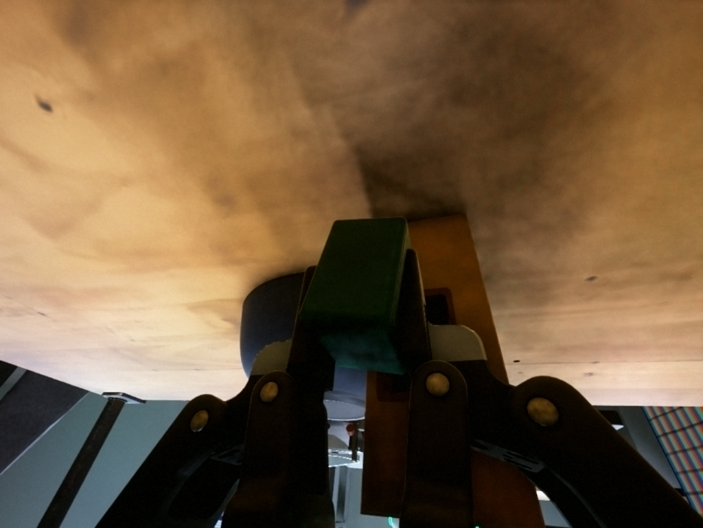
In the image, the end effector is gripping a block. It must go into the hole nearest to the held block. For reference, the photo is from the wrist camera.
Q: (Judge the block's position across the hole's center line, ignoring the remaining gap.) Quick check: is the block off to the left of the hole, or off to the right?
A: It's off to the left.

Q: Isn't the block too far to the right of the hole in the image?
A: No

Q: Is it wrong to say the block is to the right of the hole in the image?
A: Yes

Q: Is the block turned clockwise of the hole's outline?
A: Yes.

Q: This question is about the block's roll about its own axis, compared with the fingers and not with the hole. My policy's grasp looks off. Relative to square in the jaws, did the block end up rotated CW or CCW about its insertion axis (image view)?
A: CW

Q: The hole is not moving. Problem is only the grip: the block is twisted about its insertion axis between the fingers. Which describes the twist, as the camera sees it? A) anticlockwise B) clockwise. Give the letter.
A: B

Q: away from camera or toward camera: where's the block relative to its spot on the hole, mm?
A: away from camera, 5.4 mm

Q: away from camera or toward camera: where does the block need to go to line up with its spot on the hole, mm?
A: toward camera, 5.4 mm
